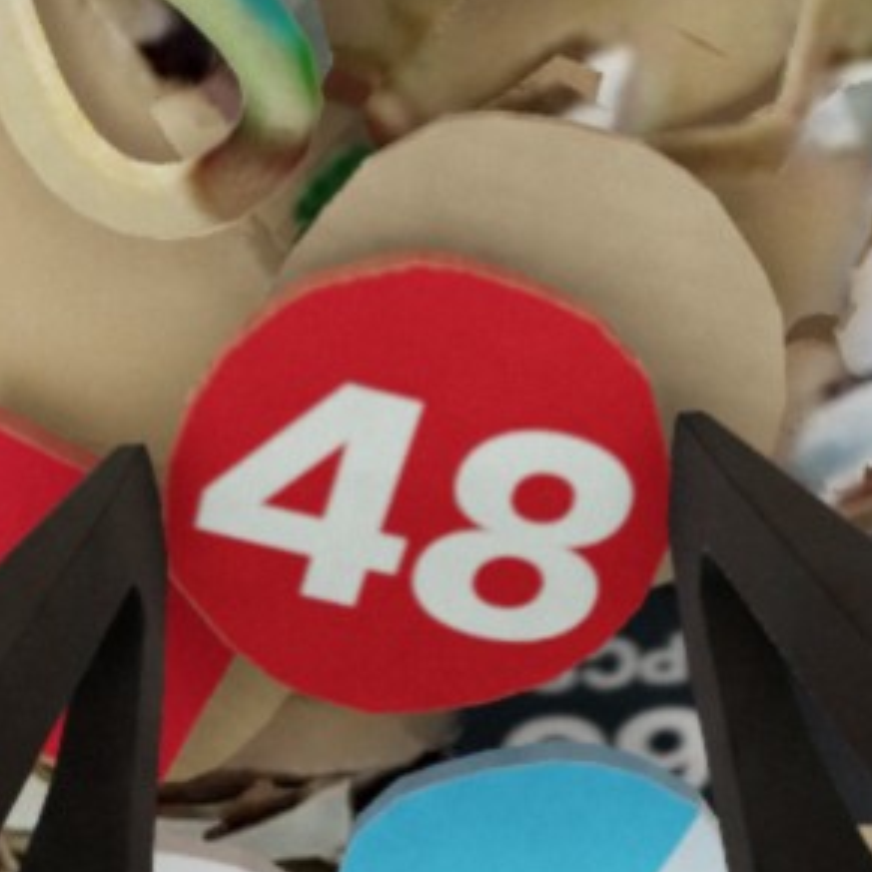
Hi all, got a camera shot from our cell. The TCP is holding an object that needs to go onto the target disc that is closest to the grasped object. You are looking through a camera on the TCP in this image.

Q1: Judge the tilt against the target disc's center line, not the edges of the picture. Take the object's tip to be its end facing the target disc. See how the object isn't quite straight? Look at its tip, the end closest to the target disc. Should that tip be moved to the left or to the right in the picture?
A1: Right
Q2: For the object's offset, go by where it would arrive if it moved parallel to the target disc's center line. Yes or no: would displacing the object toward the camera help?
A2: Yes
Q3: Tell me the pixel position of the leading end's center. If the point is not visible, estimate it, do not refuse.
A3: (414, 498)
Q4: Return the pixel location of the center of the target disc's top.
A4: (526, 394)
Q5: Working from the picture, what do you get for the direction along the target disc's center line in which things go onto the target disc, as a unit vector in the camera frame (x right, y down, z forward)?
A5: [0.06, -0.41, 0.91]
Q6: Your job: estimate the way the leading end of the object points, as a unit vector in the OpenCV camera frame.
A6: [-0.05, -0.42, 0.91]
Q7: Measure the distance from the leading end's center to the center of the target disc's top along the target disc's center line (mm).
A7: 5.9 mm
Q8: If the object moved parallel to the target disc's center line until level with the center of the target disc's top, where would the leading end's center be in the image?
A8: (418, 471)
